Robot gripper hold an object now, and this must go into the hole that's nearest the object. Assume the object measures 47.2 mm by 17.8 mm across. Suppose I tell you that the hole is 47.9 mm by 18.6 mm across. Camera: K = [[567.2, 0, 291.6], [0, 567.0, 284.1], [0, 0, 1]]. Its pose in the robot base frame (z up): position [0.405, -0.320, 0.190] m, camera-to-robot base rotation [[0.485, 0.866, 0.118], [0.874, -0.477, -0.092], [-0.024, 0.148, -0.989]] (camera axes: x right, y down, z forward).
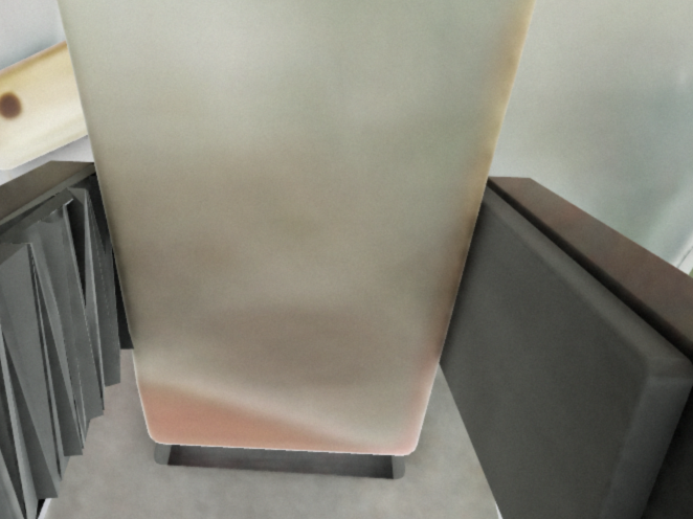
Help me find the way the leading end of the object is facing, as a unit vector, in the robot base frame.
[0.74, -0.45, -0.51]

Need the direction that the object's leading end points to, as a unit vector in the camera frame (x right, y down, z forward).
[-0.02, 0.78, 0.63]

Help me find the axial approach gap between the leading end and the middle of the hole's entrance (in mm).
7.7 mm

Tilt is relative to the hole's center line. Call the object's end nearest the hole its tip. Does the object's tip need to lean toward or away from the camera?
It needs to lean away from the camera.

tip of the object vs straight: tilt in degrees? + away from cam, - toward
-4°

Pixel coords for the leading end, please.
x=282, y=413

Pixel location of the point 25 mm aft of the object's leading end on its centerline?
x=284, y=314

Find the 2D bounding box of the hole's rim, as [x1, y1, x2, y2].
[149, 383, 406, 480]

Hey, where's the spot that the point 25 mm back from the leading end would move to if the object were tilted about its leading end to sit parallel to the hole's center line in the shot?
x=283, y=322

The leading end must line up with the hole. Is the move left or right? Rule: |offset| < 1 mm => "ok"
ok

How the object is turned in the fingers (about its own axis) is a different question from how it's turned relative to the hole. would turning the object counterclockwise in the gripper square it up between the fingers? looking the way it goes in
yes

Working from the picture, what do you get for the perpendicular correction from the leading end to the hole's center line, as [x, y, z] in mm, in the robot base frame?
[-1.0, 0.2, -1.3]

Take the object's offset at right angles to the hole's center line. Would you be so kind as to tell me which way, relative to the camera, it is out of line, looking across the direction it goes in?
Toward the camera

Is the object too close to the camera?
Yes.

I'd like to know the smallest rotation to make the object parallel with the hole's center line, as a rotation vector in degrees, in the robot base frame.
[2, 4, 0]

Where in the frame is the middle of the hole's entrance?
x=280, y=428

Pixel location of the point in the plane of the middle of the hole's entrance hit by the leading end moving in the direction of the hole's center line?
x=281, y=435
